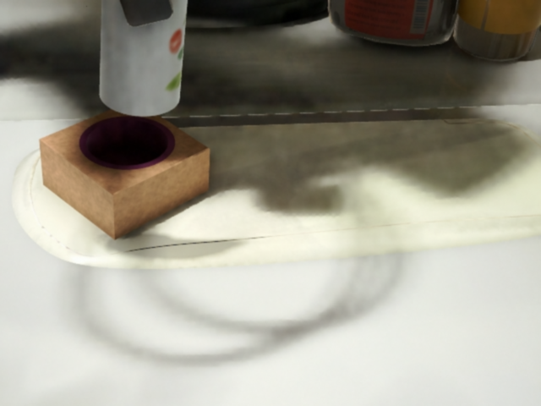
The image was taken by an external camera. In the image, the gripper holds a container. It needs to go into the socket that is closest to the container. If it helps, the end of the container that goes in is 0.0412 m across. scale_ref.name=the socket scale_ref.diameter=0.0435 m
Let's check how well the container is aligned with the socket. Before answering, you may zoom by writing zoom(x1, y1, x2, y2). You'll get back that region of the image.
zoom(30, 0, 240, 210)
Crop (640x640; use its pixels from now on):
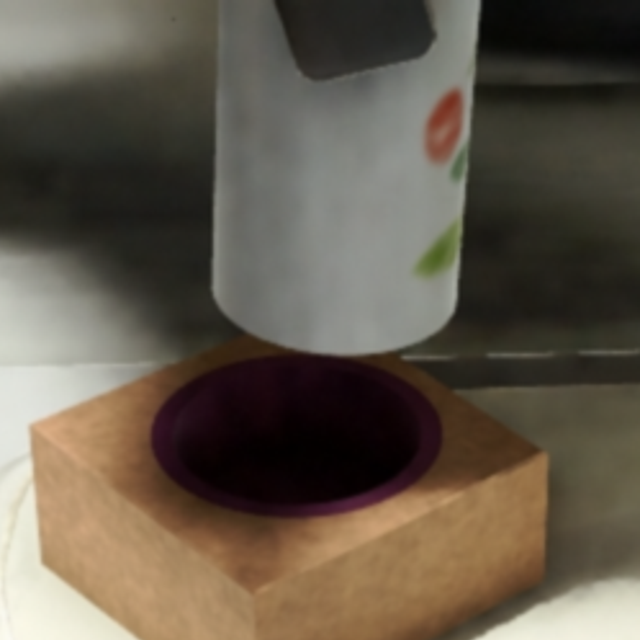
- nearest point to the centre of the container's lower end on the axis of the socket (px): (294, 285)
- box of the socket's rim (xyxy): [173, 366, 421, 504]
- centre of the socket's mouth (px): (297, 433)
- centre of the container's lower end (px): (334, 292)
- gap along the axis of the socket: 30 mm
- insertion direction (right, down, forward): [-0.07, 0.79, 0.61]
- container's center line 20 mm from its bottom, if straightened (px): (333, 188)
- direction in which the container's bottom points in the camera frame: [-0.12, 0.80, 0.59]
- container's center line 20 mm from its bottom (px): (340, 188)
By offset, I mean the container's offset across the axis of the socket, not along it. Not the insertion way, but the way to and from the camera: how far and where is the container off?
2 mm too close to the camera
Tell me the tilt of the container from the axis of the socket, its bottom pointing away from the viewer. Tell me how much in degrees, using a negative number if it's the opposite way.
-1
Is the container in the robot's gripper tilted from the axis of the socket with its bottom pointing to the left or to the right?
left
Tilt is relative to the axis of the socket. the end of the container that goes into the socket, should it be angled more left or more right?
right
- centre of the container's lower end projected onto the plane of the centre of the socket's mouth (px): (337, 440)
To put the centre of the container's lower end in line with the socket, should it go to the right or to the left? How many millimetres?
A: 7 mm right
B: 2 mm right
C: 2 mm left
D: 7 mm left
D
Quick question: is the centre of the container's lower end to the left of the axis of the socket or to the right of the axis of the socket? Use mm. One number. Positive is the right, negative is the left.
+7
